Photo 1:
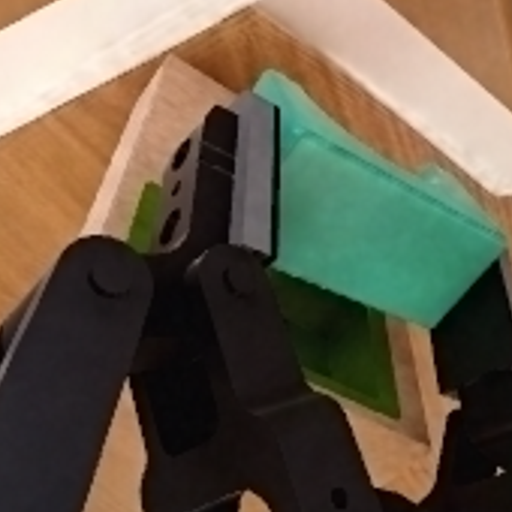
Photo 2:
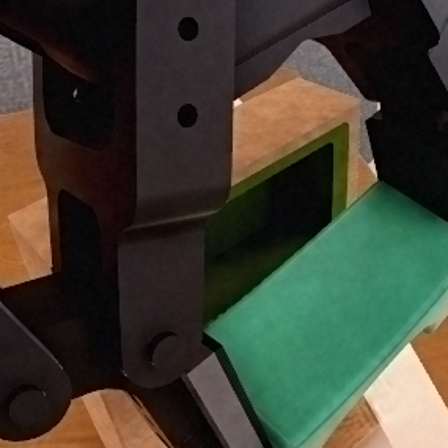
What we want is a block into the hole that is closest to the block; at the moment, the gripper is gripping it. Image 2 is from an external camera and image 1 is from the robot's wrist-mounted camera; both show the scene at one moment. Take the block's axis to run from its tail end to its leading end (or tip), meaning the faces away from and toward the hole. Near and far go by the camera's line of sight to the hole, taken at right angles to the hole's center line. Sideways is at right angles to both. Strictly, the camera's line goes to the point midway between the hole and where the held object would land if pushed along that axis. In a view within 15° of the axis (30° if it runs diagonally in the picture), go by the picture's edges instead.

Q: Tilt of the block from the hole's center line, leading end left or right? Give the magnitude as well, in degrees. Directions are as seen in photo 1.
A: 6° right

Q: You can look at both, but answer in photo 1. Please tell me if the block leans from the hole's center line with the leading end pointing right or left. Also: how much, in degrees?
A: 6° right

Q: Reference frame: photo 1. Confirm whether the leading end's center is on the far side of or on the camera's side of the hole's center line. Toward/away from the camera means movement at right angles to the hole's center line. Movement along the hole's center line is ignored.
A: Far side

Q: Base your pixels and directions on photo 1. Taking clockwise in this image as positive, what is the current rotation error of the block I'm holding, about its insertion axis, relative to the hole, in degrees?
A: -9°

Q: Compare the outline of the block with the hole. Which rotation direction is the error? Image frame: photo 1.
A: Counterclockwise

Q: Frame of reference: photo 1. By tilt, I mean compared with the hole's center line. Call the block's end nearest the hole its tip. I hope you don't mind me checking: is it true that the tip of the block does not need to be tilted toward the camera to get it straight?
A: Yes

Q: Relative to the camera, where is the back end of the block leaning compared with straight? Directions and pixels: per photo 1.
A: Away from the camera
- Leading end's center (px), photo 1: (316, 253)
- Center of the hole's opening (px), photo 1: (273, 299)
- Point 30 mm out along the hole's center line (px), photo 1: (354, 218)
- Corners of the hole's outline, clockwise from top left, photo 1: (168, 199), (366, 304), (379, 402), (143, 294)
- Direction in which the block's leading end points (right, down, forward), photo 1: [-0.57, 0.76, 0.30]
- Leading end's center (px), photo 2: (289, 290)
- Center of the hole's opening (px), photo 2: (249, 245)
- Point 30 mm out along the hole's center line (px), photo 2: (347, 308)
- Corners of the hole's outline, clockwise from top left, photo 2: (130, 257), (333, 139), (331, 235), (155, 356)
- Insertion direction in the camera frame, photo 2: [-0.60, -0.37, 0.71]
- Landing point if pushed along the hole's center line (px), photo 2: (245, 260)
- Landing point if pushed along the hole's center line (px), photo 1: (279, 291)
